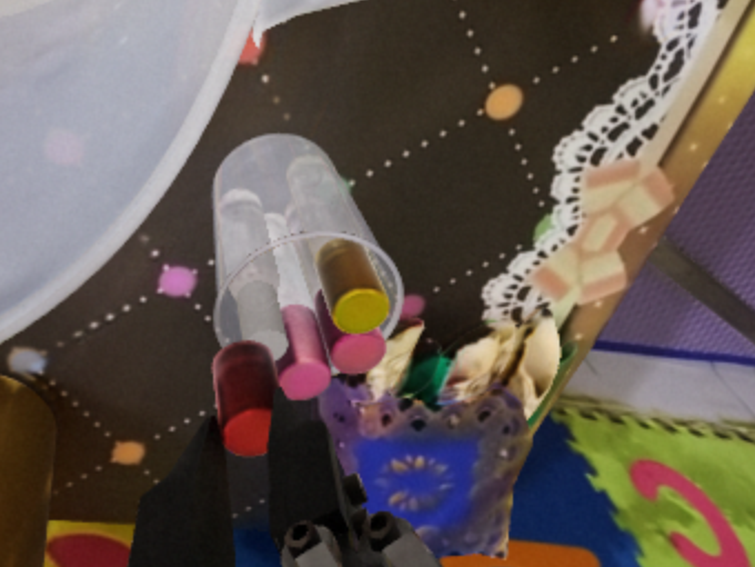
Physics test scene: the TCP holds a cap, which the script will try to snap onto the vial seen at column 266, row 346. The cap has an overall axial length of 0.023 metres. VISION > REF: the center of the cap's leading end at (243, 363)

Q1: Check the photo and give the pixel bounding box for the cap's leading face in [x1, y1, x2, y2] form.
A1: [212, 340, 273, 385]

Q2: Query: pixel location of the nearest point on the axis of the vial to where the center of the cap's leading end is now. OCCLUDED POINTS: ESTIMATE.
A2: (269, 364)

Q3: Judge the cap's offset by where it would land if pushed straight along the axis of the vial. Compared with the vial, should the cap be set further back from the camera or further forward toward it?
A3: Further back

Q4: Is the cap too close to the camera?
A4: Yes.

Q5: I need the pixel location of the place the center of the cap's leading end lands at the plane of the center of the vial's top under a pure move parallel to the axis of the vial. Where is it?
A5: (240, 345)

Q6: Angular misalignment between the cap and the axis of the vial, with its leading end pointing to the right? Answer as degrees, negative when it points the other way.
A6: -1

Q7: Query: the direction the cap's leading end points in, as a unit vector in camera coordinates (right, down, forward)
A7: [-0.17, -0.46, 0.87]
